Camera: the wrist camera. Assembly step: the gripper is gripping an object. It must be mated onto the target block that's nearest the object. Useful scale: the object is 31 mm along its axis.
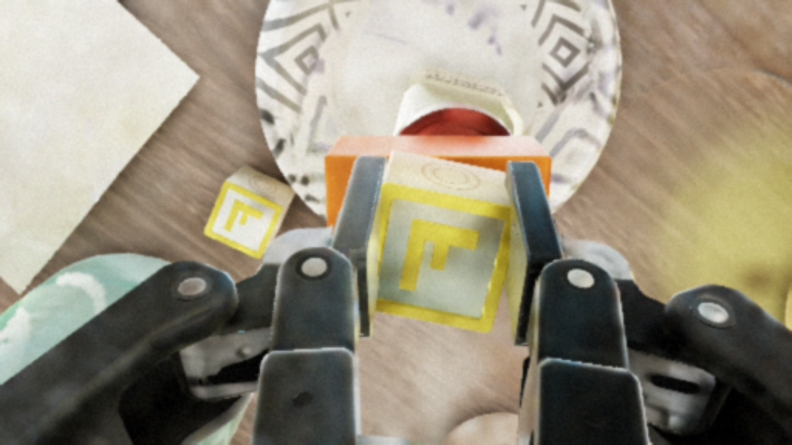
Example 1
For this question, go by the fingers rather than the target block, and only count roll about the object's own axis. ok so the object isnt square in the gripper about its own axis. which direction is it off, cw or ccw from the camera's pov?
cw
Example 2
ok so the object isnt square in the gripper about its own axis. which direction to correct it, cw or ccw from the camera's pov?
ccw
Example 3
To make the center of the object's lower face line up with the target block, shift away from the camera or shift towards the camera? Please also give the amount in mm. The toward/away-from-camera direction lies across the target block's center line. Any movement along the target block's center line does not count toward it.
Away, 0.1 mm
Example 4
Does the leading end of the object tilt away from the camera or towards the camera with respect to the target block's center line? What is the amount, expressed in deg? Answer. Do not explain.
Towards, 0.4°
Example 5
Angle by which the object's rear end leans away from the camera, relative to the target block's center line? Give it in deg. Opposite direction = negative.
0.4
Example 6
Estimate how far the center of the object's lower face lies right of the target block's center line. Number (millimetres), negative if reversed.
0.3
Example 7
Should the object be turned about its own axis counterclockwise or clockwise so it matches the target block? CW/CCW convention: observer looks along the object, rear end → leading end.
Counterclockwise
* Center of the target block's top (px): (436, 208)
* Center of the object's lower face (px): (437, 213)
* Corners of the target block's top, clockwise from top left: (322, 155), (553, 156), (545, 260), (327, 257)
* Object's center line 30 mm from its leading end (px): (437, 259)
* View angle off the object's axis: 18.8°
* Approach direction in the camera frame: [0.05, -0.33, 0.94]
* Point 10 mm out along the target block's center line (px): (436, 221)
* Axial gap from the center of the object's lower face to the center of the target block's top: 4.4 mm
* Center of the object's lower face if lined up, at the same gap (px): (436, 214)
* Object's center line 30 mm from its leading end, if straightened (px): (439, 258)
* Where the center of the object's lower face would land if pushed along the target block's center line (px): (437, 208)
